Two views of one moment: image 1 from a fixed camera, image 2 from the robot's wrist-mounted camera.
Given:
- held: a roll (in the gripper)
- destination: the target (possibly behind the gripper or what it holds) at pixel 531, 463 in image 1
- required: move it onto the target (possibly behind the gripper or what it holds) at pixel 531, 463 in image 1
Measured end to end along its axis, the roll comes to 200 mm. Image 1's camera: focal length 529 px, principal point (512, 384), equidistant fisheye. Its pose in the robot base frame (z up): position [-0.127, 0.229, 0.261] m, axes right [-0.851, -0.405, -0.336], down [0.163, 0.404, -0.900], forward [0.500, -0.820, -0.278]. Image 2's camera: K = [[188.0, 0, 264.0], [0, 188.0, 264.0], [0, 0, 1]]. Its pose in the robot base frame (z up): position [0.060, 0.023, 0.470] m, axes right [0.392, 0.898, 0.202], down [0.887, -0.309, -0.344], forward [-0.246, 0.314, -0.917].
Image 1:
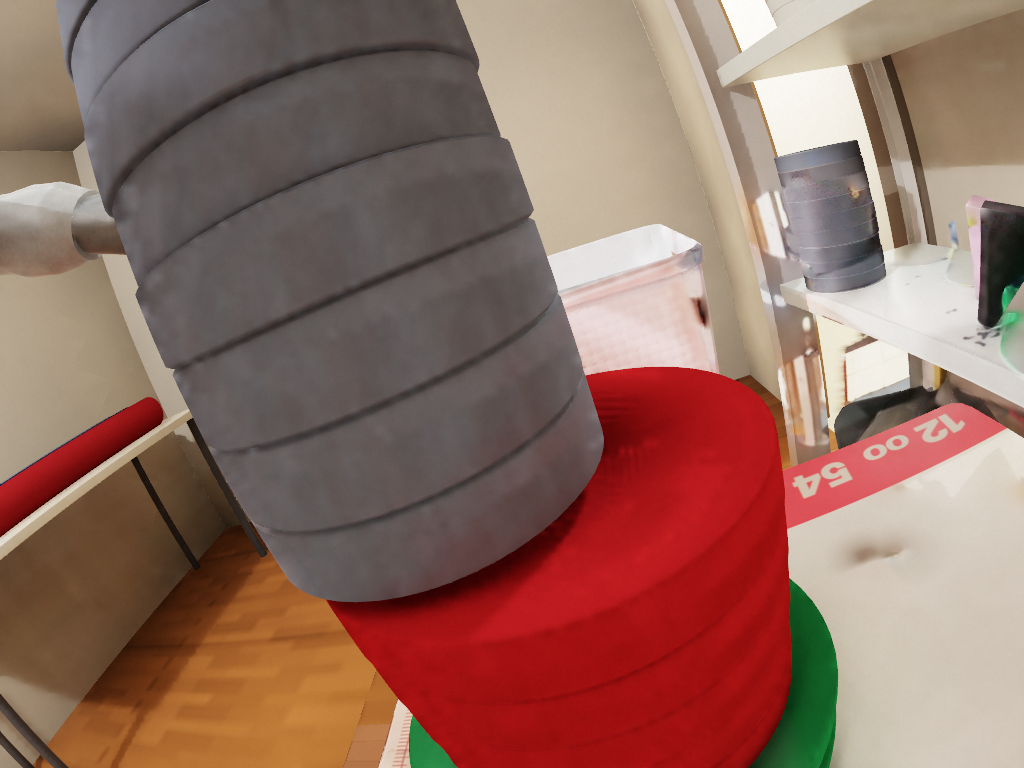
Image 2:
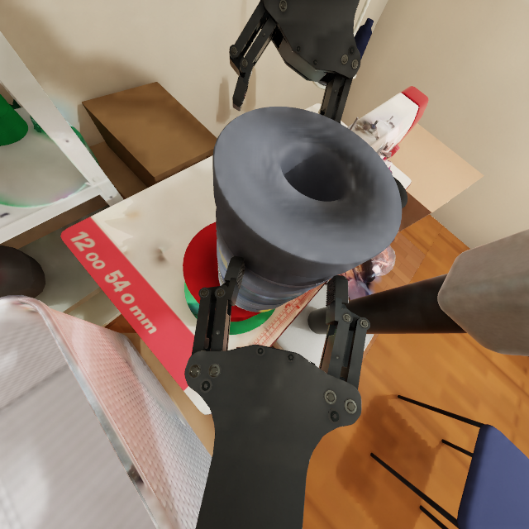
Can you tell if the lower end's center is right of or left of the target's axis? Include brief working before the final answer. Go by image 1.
Lower end at (435, 483), target at (531, 463)
Gap along the axis ≈ 6.9 mm
Pushed straight on, it lands at (442, 499)
Its miss has a component of 96.8 px left
Scale that way ≈ 2.78 px/mm
Offset = 96.8 / 2.78 = 34.8 mm
Final answer: left

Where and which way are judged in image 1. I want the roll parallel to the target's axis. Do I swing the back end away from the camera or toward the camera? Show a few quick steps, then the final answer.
If it were straight, the roll would be seen about 67° from end-on
It's seen about 65° from end-on
Its back end leans 67 - 65 = 2° toward the camera, so its lower end points away from the camera
Final answer: away
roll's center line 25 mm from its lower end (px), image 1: (406, 422)
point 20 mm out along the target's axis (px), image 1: (513, 414)
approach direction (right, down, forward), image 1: [0.34, 0.90, 0.28]
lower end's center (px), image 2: (257, 273)
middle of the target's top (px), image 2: (239, 263)
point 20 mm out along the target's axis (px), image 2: (240, 258)
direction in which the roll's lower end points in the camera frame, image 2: [-0.22, 0.37, 0.90]
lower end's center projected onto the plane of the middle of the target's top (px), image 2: (257, 274)

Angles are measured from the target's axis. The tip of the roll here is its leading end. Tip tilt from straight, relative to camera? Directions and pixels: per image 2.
2° toward the camera.

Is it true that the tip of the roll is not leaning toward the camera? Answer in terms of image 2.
No
